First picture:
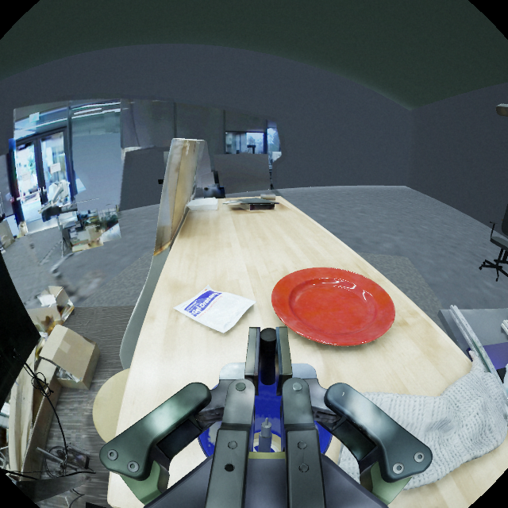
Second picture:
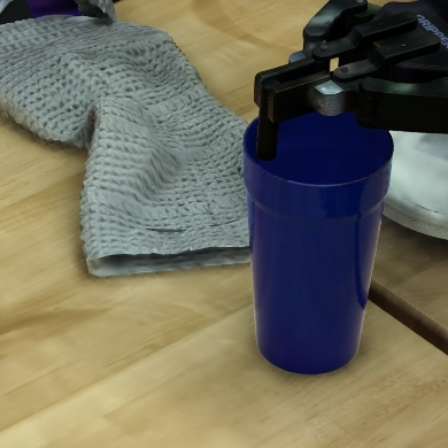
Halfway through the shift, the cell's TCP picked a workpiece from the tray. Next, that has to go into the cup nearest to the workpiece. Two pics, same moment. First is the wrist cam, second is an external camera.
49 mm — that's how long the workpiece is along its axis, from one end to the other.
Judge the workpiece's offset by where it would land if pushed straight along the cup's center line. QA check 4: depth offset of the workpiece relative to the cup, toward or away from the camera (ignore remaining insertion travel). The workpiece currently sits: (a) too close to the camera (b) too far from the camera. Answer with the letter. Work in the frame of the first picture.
b
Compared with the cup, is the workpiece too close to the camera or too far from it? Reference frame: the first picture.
Too far
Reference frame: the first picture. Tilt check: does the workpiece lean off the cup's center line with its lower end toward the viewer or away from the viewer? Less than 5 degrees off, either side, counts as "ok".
ok
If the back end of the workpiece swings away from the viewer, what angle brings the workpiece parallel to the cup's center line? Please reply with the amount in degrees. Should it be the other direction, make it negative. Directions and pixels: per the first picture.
1
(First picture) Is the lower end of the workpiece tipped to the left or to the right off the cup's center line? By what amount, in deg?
1 degree right
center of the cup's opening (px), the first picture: (265, 420)
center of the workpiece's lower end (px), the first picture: (268, 378)
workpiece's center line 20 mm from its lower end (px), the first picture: (268, 362)
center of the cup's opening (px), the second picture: (318, 142)
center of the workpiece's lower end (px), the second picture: (266, 154)
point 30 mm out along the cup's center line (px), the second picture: (320, 98)
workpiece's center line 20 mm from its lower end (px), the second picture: (268, 125)
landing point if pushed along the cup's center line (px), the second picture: (266, 155)
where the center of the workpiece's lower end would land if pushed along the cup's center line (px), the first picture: (268, 378)
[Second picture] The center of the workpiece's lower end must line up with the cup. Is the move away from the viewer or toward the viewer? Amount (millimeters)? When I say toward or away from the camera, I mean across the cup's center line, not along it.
15.9 mm away
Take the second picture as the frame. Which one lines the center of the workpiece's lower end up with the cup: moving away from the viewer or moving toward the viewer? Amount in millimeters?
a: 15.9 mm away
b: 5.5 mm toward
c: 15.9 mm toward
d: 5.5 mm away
a
